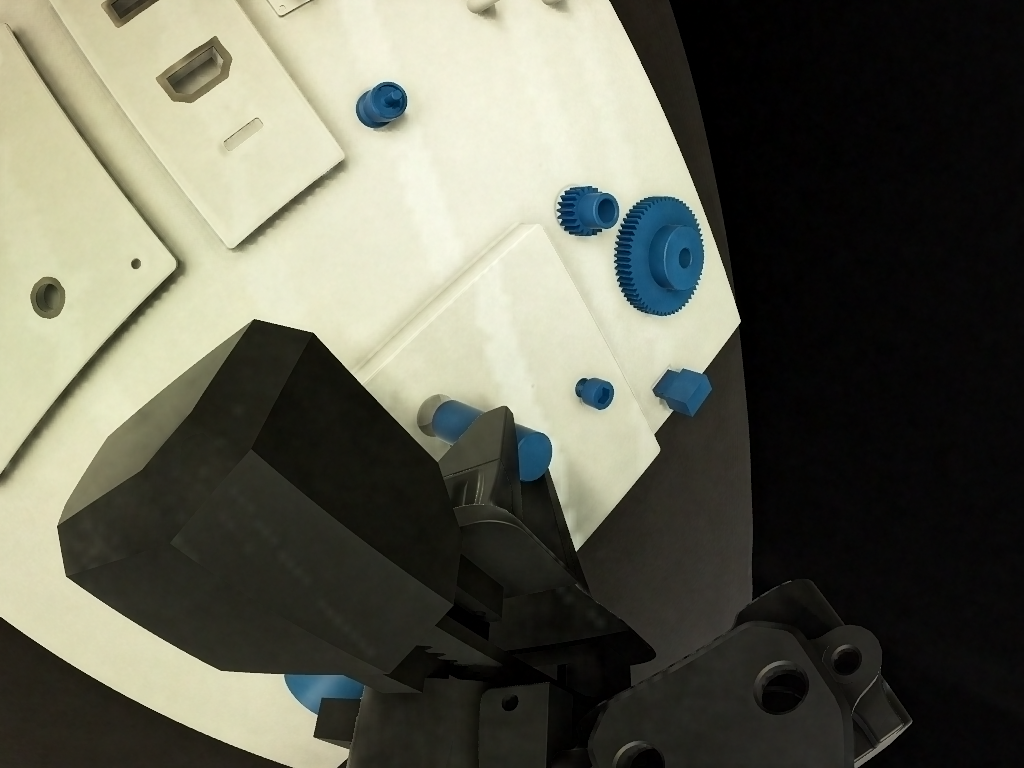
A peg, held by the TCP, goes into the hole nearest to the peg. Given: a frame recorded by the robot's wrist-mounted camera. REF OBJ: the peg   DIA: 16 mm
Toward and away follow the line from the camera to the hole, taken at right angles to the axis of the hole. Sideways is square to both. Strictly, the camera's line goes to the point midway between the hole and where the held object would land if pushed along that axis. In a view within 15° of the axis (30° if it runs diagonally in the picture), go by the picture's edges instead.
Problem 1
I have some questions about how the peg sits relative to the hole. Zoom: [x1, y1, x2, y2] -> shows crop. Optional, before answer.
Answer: [370, 350, 560, 540]
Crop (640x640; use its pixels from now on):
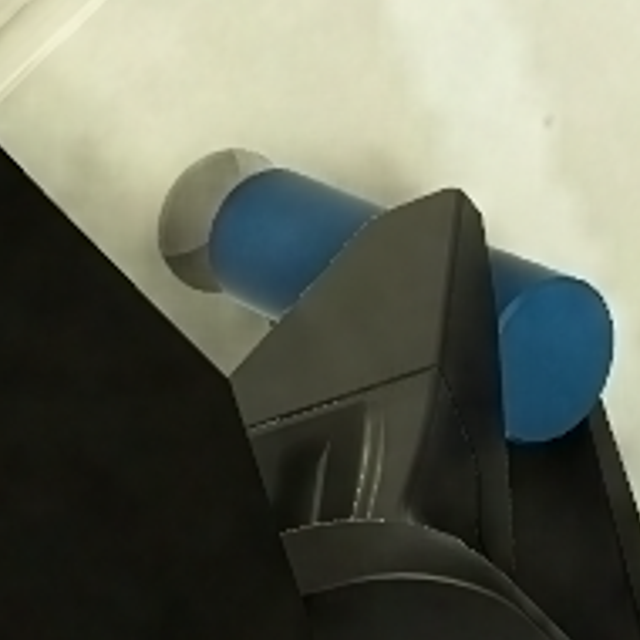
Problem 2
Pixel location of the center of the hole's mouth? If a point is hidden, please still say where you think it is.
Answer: (227, 221)
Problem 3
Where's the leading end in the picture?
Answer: (268, 237)
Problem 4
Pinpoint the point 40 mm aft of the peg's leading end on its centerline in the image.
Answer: (490, 336)
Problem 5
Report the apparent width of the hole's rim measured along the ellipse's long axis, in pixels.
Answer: 148 px
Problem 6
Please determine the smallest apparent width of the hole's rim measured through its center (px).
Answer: 125 px
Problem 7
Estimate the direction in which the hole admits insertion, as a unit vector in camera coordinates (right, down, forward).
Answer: [-0.56, -0.24, 0.80]
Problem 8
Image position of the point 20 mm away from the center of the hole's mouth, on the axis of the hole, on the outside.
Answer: (312, 277)
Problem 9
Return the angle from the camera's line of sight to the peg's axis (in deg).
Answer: 35 degrees
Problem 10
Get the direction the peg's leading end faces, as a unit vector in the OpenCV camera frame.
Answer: [-0.62, -0.18, 0.77]
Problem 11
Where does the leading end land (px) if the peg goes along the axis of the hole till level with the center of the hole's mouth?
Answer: (250, 226)
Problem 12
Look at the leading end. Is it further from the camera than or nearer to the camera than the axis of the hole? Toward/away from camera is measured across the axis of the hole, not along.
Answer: further
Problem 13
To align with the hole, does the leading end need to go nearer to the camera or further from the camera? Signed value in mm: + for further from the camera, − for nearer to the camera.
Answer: -2.9
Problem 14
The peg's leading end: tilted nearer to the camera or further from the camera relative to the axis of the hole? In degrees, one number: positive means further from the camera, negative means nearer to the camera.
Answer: -1
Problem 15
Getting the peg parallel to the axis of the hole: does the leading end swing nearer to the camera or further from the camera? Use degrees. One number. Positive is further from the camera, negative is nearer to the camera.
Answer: 1
